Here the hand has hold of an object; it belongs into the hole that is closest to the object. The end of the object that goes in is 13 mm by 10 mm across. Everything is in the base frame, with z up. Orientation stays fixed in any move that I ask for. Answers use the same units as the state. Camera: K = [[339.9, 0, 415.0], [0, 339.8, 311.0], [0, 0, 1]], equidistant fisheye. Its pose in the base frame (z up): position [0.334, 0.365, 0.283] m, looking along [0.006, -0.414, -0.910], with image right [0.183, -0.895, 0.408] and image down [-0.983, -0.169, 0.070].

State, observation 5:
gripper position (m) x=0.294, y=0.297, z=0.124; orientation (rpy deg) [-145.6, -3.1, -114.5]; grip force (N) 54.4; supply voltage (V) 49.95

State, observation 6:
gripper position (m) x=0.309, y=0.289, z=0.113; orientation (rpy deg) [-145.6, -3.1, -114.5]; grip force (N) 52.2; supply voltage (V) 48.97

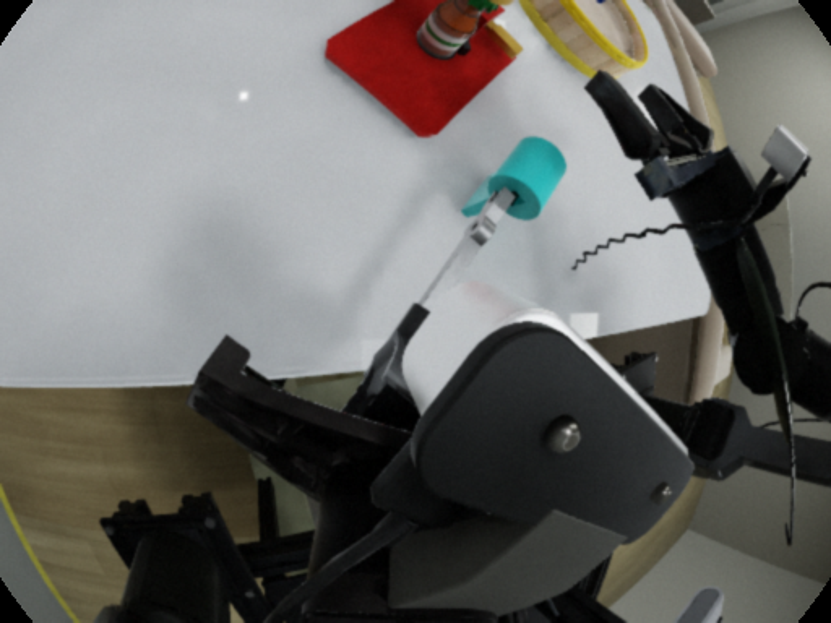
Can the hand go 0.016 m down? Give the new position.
x=0.309, y=0.289, z=0.097
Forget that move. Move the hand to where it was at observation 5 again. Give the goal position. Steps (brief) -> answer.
Now at x=0.309, y=0.289, z=0.113
Move by x=-0.015, y=0.008, z=0.011
x: 0.309 - 0.015 = 0.294
y: 0.289 + 0.008 = 0.297
z: 0.113 + 0.011 = 0.124
So: x=0.294, y=0.297, z=0.124
